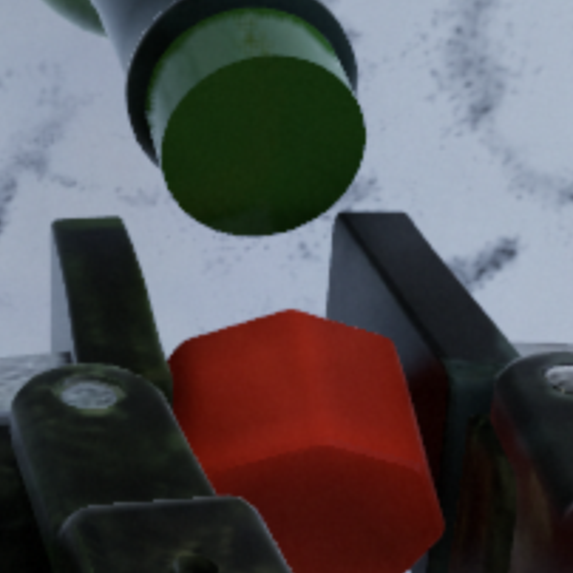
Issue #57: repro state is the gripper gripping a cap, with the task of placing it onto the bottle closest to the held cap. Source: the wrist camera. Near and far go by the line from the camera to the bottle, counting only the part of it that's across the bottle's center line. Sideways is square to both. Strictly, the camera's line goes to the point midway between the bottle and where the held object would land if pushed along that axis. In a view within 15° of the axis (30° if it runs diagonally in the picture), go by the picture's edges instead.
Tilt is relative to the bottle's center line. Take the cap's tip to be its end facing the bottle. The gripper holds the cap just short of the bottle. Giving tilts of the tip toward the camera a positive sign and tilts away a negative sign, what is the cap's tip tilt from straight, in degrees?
+10.2°
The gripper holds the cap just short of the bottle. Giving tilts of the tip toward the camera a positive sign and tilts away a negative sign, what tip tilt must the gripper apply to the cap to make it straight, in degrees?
-10.2°
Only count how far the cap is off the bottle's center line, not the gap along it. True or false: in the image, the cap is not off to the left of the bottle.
False
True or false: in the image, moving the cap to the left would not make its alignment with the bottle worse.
False
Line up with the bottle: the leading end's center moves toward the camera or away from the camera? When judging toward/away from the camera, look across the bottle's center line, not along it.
toward
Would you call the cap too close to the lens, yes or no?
No
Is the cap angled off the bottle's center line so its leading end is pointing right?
yes
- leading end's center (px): (271, 409)
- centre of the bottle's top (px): (263, 149)
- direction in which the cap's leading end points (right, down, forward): [0.00, -0.67, 0.74]
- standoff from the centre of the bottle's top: 26.9 mm
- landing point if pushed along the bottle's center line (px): (223, 252)
